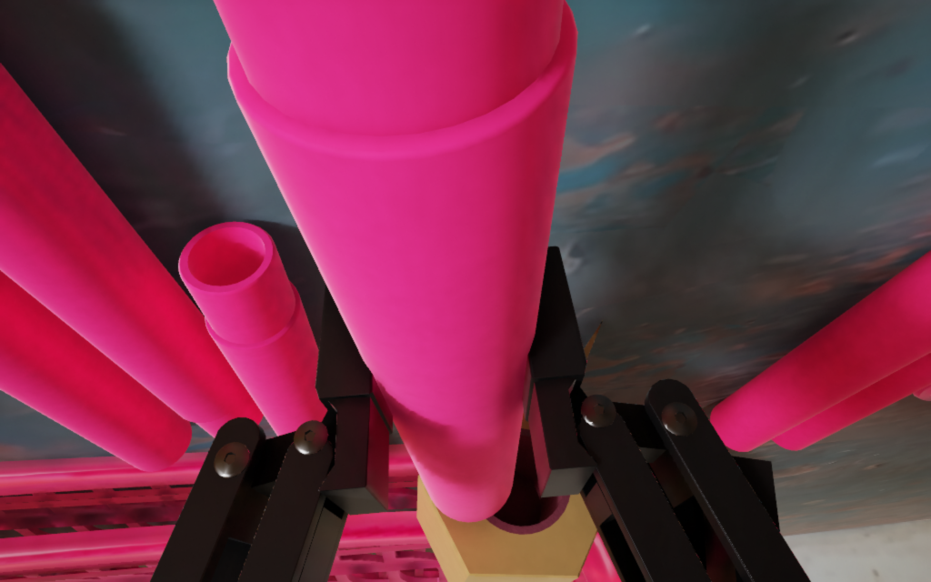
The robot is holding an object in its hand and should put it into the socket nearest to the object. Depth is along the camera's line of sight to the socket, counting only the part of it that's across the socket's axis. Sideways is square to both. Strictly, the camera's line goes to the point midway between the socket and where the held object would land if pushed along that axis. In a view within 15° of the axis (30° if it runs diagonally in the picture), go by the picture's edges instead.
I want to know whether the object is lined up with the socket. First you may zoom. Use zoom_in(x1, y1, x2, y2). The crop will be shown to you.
zoom_in(320, 252, 650, 582)
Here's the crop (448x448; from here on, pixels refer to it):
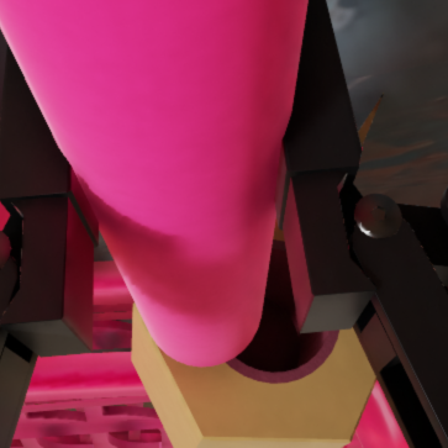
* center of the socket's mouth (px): (270, 307)
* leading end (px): (202, 303)
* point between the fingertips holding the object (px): (172, 60)
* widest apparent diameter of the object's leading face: 122 px
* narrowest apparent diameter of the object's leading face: 118 px
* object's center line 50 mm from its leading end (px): (191, 232)
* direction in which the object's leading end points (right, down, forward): [0.04, 0.52, 0.86]
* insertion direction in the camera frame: [-0.08, 0.56, 0.83]
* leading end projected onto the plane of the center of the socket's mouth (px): (202, 306)
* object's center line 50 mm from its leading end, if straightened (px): (229, 217)
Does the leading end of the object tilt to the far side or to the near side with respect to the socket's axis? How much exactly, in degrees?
far side, 6 degrees
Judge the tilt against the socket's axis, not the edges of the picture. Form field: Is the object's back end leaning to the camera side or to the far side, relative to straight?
The back end leans 6° to the camera side.
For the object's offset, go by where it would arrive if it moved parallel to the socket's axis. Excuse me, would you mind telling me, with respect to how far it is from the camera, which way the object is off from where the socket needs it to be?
Too near the camera
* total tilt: 7 degrees
